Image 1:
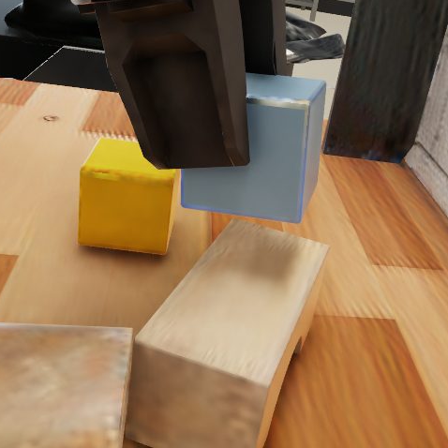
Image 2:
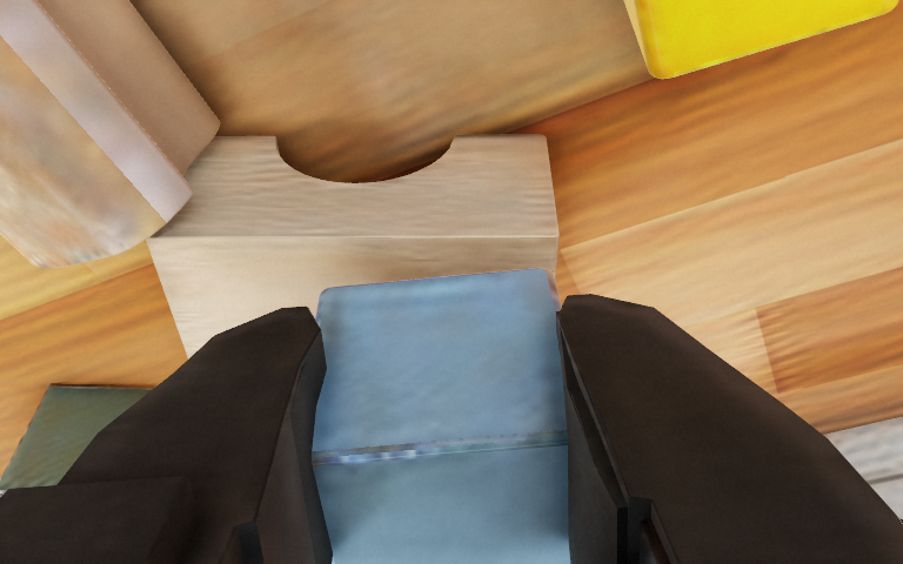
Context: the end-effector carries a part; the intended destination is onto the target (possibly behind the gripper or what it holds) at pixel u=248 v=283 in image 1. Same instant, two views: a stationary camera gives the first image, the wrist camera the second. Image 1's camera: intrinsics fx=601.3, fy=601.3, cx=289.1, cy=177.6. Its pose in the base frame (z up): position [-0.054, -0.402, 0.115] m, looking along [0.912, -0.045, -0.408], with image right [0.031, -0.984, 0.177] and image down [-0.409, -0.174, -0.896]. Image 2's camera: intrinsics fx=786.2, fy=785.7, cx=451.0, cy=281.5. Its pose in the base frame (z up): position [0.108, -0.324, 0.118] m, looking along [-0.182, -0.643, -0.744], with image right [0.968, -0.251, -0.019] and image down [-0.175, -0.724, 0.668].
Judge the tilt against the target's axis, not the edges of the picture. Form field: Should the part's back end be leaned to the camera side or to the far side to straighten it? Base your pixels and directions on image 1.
The back end should be leaned 4.5° to the camera side.
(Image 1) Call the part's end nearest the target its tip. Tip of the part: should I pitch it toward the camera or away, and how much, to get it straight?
Away, 4.5°
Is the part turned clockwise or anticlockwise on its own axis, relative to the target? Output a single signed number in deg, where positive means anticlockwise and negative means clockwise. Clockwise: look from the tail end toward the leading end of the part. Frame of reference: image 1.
4.1
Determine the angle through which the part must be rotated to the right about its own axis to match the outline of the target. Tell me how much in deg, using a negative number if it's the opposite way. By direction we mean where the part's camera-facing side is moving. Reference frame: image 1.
-4.1
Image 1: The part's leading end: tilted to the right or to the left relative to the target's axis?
right
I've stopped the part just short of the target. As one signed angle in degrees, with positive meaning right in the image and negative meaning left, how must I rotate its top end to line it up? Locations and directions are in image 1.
6.2°
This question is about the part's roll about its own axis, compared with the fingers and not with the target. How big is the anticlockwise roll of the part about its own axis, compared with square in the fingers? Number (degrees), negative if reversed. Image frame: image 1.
1.4
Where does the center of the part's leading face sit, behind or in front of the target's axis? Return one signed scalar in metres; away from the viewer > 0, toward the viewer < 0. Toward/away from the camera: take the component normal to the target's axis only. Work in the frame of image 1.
0.015
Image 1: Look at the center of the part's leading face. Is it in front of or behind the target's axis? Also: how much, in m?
0.015 m behind
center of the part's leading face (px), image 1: [253, 196]
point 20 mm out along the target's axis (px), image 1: [261, 212]
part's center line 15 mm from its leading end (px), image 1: [256, 140]
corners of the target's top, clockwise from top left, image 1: [233, 215], [331, 244], [270, 386], [131, 338]
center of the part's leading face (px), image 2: [446, 362]
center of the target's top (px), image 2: [359, 311]
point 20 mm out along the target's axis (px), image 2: [344, 411]
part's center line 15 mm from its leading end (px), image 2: [449, 443]
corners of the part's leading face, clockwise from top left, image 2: [319, 284], [552, 263], [556, 429], [356, 446]
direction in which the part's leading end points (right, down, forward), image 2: [-0.03, -0.57, 0.82]
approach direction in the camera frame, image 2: [0.02, -0.67, 0.74]
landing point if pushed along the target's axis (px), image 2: [448, 282]
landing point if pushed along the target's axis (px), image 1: [244, 249]
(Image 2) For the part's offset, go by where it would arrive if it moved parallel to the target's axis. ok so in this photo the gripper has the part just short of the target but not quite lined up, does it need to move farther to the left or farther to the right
farther to the left
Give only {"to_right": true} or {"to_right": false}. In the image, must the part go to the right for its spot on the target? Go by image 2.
{"to_right": false}
